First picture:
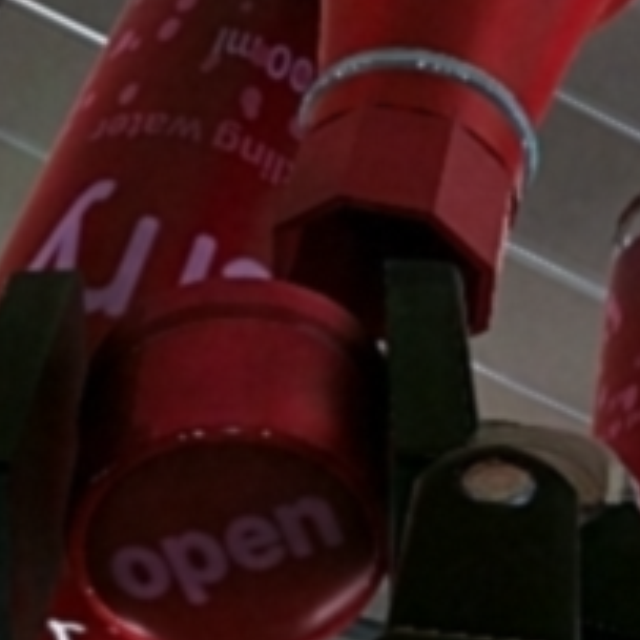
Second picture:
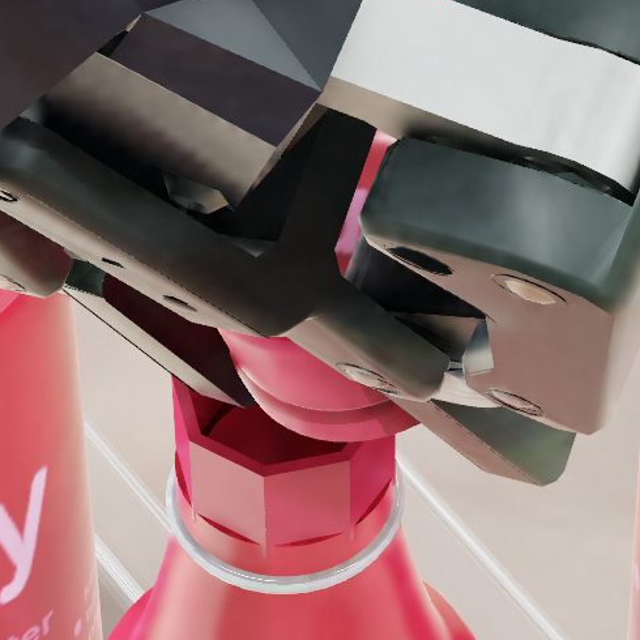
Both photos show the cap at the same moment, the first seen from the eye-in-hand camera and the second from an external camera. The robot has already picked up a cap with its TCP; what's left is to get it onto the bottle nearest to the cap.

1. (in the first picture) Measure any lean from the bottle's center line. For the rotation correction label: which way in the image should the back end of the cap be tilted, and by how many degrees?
Left, 10.4°
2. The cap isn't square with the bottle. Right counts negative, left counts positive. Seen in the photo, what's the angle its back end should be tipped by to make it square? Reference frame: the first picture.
10.4°
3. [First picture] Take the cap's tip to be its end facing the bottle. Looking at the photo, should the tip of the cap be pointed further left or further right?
It should be pointed further right.
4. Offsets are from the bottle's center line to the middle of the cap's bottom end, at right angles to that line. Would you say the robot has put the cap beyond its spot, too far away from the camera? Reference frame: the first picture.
Yes
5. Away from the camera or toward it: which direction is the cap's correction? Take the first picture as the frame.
Toward the camera.
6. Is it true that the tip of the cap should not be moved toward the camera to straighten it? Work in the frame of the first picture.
No
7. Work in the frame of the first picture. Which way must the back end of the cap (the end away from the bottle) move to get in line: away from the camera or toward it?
Away from the camera
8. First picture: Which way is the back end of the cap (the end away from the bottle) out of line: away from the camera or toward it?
Toward it
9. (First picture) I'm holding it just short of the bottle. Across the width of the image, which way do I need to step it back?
To the right.
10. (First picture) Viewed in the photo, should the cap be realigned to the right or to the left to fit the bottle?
Right
